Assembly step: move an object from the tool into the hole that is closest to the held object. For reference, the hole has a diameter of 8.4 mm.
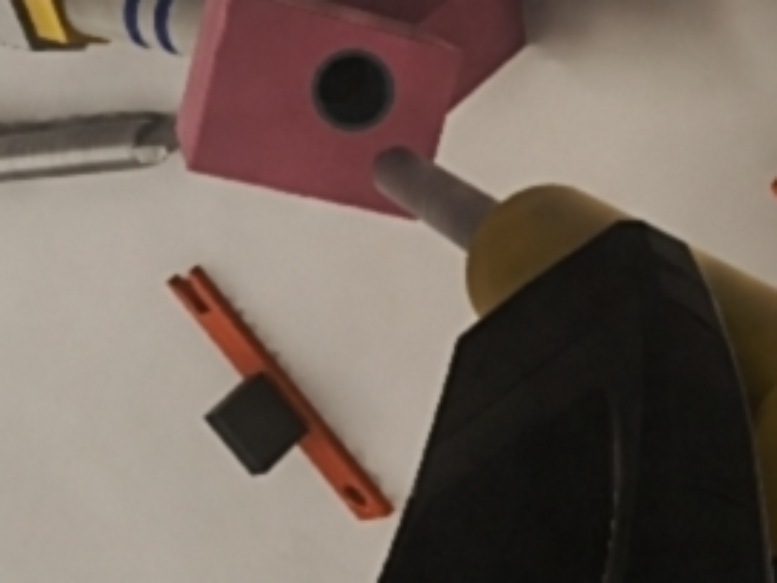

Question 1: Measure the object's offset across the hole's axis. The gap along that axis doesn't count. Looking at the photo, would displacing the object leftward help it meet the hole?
Yes

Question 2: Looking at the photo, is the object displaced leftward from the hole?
No

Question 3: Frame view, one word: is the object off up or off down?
down

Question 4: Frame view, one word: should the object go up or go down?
up

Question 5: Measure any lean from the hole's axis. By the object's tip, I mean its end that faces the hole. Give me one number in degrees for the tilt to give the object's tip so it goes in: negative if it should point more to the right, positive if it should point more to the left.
-7°

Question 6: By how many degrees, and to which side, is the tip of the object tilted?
7° to the left

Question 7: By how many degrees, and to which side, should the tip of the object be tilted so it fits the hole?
7° to the right
